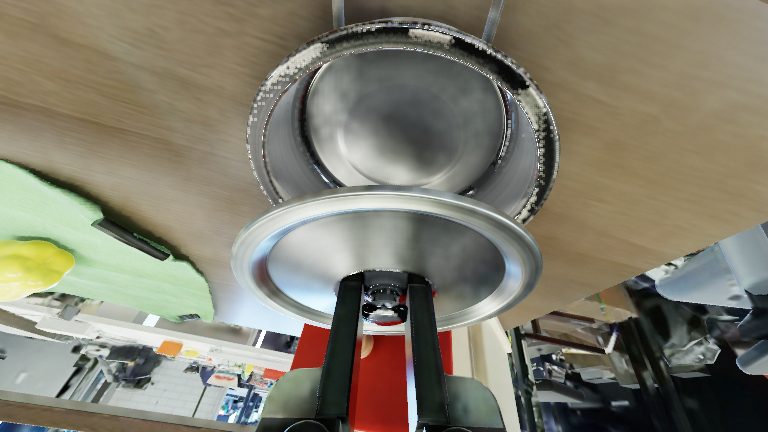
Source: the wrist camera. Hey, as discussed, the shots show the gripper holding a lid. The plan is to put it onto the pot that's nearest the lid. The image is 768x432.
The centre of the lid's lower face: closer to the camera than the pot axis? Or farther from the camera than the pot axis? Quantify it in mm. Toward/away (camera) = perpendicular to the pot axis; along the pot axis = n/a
Farther, 21 mm
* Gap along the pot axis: 23 mm
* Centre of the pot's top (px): (394, 194)
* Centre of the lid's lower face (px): (385, 282)
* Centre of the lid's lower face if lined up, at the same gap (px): (386, 251)
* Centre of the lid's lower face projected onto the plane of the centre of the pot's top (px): (391, 230)
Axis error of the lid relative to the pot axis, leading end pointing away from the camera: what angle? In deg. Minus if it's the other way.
1.0
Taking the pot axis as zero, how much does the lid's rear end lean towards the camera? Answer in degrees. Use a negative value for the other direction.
1.0
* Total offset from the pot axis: 21 mm
